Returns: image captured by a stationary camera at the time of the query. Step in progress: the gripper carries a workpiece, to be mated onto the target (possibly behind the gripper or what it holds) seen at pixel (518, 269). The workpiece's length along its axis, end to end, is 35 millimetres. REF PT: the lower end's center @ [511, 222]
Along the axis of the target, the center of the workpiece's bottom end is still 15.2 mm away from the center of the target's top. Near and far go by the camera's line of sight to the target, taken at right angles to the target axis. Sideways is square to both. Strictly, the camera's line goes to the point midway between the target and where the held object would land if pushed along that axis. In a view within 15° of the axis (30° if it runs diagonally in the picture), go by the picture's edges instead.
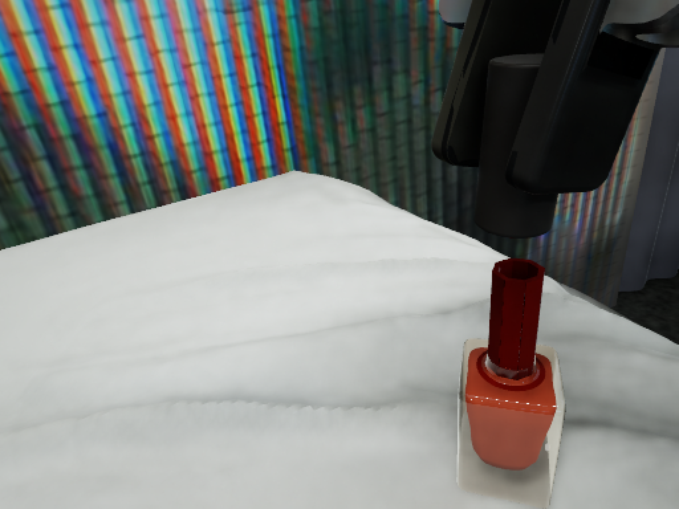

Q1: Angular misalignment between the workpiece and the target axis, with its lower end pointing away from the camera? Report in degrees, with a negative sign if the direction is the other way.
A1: 1

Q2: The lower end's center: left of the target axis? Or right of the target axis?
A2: left

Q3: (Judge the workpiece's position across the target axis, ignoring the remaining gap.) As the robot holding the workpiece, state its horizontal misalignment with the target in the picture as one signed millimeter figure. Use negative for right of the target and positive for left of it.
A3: +2 mm

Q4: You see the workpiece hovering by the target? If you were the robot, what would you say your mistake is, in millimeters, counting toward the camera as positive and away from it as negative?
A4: +5 mm

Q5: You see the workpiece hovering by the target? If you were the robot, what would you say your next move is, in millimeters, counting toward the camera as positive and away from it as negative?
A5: -5 mm
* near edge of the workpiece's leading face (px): [510, 238]
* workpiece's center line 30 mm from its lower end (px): [531, 83]
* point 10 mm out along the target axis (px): [521, 233]
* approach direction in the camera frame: [0.11, 0.88, 0.46]
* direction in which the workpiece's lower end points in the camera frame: [0.06, 0.87, 0.49]
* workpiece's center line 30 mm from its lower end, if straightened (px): [521, 83]
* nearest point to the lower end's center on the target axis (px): [522, 214]
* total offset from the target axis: 5 mm
